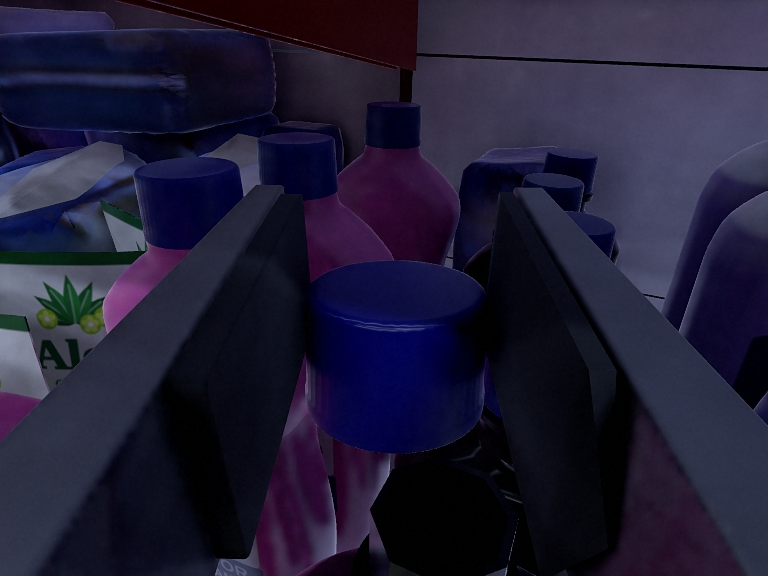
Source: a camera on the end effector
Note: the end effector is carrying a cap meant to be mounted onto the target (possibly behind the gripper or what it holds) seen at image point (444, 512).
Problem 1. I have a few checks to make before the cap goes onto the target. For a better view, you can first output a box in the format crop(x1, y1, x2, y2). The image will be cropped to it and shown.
crop(130, 126, 580, 576)
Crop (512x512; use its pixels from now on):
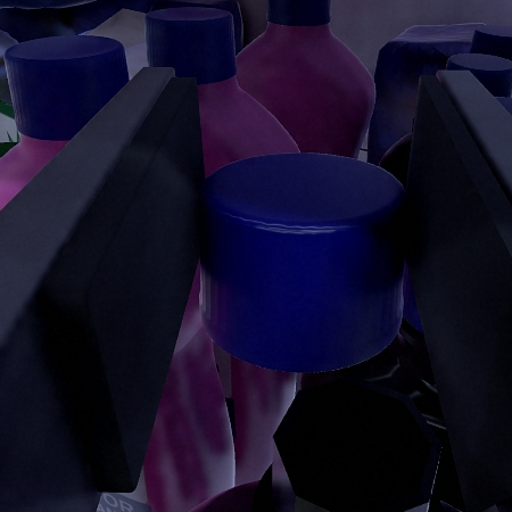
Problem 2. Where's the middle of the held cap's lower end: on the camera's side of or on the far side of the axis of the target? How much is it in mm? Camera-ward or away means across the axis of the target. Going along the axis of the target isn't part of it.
far side, 10.0 mm
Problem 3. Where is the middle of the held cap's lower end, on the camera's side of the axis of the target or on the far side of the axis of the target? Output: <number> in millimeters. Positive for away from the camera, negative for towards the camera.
10.0
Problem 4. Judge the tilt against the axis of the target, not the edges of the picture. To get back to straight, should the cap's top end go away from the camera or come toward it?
Toward
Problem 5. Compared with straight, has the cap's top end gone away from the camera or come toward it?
Away
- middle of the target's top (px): (357, 439)
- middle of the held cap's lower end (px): (300, 306)
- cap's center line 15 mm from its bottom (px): (302, 210)
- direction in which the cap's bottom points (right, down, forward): [-0.01, 0.93, 0.37]
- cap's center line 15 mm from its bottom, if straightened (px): (304, 216)
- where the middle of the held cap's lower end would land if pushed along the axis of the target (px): (298, 377)
